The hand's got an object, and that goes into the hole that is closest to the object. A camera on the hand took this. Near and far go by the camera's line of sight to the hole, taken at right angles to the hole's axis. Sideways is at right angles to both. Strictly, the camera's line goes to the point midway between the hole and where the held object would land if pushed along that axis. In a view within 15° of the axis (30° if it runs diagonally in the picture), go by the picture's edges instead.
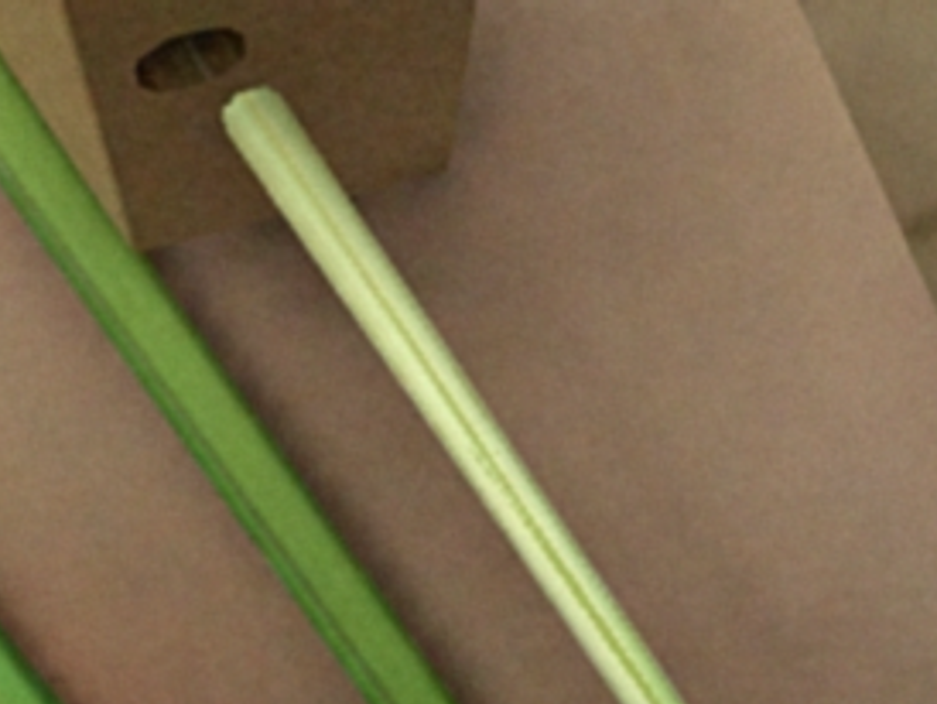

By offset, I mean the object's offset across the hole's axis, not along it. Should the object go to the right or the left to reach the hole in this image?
The left

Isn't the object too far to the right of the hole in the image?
Yes

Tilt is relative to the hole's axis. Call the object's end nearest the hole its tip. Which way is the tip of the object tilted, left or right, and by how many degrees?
Left, 4 degrees

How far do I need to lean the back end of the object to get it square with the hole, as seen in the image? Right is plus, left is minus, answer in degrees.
-4°

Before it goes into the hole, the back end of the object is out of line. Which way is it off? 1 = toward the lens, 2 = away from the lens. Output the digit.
1

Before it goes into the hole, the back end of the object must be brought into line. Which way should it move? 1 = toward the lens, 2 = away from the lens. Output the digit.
2

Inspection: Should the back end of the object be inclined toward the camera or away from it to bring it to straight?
The back end should be inclined 14° away from the camera.
